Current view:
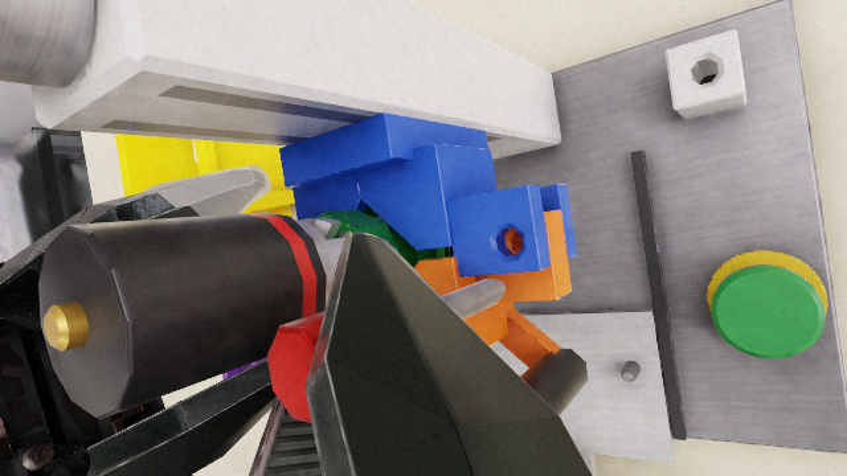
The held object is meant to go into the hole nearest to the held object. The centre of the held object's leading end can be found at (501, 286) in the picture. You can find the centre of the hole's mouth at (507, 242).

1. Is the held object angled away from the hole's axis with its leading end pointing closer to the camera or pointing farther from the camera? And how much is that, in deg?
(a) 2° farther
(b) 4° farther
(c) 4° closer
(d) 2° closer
c
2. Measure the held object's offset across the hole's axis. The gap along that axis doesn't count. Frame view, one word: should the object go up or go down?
up
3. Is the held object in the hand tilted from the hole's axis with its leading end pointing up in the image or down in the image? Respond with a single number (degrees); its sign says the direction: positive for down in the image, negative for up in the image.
-1
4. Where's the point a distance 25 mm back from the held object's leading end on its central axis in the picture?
(443, 312)
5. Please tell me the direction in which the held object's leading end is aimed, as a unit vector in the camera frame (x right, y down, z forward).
[0.61, -0.14, 0.78]
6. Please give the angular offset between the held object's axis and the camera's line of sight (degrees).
32
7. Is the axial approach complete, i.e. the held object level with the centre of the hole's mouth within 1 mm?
no
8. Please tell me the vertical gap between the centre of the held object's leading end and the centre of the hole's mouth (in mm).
8
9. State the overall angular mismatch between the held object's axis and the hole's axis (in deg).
5
